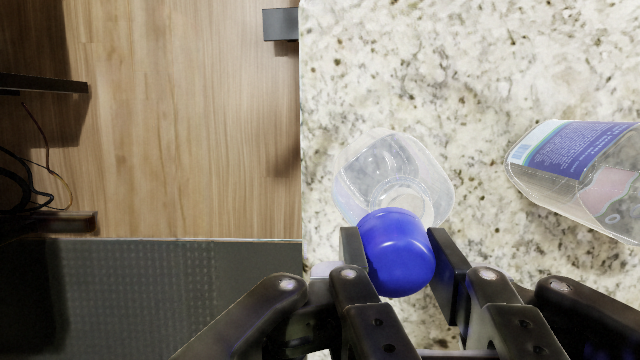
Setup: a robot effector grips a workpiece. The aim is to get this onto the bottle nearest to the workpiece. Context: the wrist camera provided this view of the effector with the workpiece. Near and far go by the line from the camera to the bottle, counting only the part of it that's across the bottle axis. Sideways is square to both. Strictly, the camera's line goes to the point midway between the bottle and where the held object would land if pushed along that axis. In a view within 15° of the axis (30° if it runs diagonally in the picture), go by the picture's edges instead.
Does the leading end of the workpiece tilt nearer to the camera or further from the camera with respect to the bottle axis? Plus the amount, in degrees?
19° nearer
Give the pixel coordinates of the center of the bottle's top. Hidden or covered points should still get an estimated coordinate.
(407, 216)
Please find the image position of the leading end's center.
(388, 236)
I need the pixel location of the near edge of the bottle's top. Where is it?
(394, 192)
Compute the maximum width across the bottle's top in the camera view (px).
54
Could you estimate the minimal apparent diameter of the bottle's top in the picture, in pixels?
51
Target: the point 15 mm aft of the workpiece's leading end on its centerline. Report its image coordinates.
(394, 260)
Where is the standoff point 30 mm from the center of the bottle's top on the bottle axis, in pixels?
(419, 234)
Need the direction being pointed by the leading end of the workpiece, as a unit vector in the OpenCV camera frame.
[-0.01, -0.48, 0.87]
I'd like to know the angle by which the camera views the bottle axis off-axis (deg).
17
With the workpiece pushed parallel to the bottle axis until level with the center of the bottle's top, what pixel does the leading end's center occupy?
(383, 223)
